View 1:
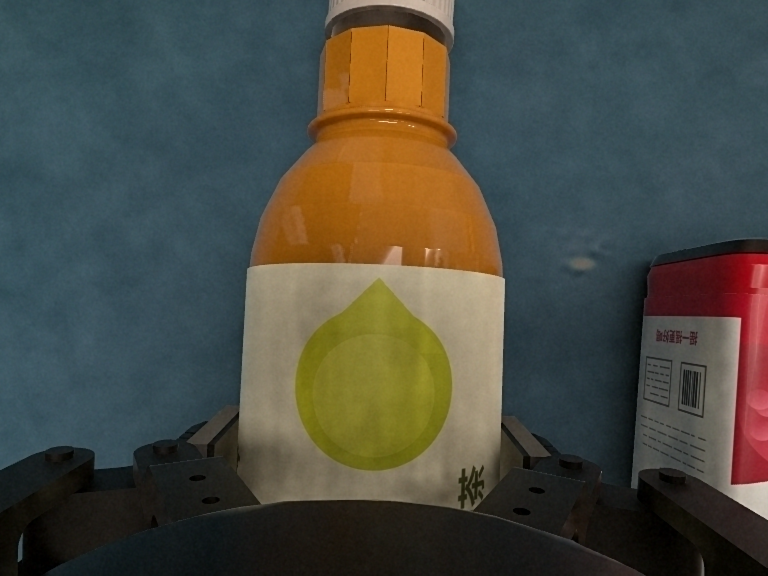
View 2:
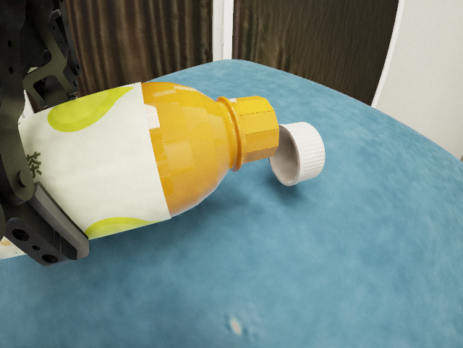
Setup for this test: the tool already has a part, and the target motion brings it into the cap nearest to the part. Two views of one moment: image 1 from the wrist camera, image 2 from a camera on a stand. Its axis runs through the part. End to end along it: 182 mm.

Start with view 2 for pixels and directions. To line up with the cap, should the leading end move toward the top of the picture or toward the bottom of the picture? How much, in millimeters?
Down, 19.3 mm

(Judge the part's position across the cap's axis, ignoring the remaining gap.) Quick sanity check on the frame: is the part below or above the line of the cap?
Above

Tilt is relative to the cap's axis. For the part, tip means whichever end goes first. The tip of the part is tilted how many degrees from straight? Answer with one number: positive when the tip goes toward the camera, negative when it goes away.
-2°

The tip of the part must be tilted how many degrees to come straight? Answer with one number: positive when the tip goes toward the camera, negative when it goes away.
+2°

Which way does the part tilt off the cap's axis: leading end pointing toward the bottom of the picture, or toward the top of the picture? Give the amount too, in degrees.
Up, 1 degree

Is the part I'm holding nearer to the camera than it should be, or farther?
It's nearer than it should be.

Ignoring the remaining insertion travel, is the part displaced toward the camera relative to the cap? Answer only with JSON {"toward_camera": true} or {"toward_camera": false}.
{"toward_camera": true}

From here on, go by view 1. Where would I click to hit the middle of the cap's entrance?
(388, 41)

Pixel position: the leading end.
(385, 60)

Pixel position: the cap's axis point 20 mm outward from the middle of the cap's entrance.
(384, 102)

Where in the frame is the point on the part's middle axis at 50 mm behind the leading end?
(378, 241)

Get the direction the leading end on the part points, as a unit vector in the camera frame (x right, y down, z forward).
[0.04, -1.00, 0.06]

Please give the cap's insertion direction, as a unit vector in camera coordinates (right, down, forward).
[0.07, -1.00, 0.05]

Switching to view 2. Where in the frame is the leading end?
(261, 127)

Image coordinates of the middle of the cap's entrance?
(281, 155)

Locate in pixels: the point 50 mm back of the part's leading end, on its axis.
(172, 145)

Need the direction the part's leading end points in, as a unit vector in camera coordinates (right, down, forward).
[0.92, -0.24, 0.31]

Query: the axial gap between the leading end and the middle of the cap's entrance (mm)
17.9 mm

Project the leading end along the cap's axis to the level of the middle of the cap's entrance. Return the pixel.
(288, 123)
